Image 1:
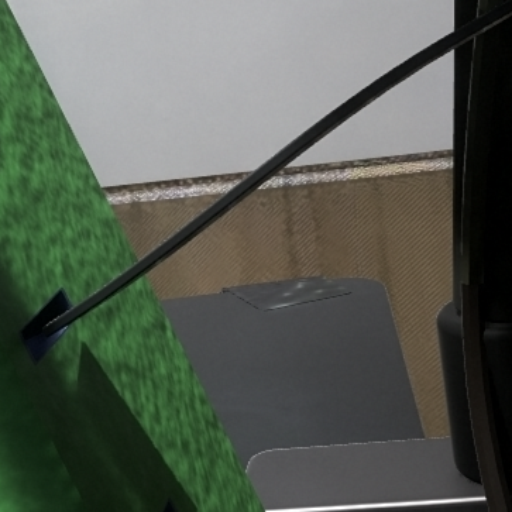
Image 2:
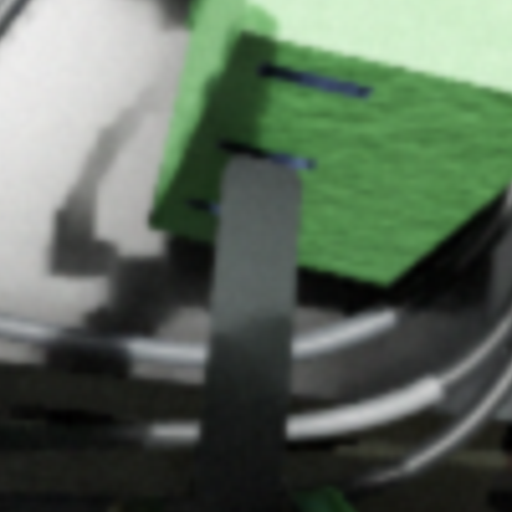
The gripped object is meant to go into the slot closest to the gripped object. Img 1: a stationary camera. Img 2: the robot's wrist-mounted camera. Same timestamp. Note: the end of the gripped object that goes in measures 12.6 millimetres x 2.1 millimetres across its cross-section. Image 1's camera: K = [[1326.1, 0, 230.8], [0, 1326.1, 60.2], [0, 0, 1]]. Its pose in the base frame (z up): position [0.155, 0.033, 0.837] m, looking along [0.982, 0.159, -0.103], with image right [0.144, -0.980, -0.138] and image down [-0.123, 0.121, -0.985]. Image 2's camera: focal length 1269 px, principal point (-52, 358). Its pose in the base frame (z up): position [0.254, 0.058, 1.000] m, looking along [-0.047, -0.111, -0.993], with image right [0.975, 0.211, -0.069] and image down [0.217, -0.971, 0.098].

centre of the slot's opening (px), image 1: (49, 324)
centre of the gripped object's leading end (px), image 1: (59, 324)
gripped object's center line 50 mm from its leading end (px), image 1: (456, 56)
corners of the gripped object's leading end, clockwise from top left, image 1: (38, 329), (71, 310), (77, 319), (45, 340)
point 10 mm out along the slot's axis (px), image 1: (131, 287)
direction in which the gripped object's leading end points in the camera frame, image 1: [-0.81, 0.56, 0.14]
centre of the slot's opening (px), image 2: (265, 155)
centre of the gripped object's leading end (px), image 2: (265, 161)
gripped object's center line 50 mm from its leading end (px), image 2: (235, 466)
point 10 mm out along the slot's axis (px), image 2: (253, 214)
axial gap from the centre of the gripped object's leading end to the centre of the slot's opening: 0.9 mm
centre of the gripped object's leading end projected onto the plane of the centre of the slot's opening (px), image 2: (266, 156)
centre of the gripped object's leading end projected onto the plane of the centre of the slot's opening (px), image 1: (52, 327)
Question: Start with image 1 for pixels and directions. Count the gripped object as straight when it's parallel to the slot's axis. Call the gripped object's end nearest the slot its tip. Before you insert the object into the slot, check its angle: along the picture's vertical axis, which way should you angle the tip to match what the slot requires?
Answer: Up
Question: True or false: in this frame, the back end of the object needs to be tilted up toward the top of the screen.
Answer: False
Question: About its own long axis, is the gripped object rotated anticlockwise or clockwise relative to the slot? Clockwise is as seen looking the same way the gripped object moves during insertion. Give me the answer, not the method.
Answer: clockwise
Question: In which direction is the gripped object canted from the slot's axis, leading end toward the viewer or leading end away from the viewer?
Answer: toward
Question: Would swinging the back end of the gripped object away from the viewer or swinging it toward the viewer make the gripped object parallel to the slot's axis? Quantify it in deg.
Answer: toward, 2 degrees
